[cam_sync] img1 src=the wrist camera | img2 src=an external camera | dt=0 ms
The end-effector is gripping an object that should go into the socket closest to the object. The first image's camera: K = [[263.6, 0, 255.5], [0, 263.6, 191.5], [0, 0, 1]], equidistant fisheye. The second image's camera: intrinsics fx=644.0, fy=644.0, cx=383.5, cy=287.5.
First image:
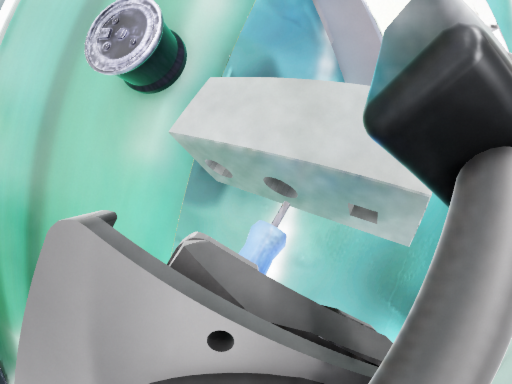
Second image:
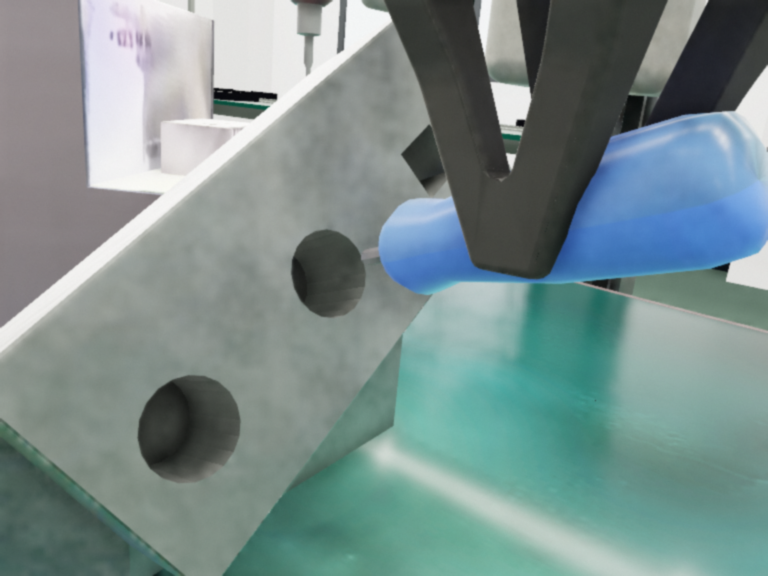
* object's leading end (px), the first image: (287, 202)
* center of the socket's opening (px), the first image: (280, 187)
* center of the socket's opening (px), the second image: (330, 273)
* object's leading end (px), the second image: (367, 257)
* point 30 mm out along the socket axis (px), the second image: (412, 256)
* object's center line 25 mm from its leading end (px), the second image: (436, 243)
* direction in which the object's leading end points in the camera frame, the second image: [-0.59, 0.08, 0.80]
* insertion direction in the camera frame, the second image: [-0.62, 0.10, 0.78]
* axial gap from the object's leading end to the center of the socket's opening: 6.4 mm
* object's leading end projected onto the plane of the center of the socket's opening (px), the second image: (351, 261)
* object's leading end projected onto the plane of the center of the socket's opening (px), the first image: (292, 193)
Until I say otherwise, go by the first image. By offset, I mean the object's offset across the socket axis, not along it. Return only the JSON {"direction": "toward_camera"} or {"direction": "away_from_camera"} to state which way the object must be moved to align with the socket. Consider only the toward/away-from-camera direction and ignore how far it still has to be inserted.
{"direction": "away_from_camera"}
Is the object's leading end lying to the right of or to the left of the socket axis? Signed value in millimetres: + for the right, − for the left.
7.2
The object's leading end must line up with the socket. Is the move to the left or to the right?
left
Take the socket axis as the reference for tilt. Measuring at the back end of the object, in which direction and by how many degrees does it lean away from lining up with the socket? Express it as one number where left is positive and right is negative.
+2°
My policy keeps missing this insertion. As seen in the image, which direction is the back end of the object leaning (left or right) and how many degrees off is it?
Left, 2 degrees
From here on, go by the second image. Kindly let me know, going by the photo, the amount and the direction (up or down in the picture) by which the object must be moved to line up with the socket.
Down, 1.9 mm
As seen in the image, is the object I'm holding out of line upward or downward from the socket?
upward
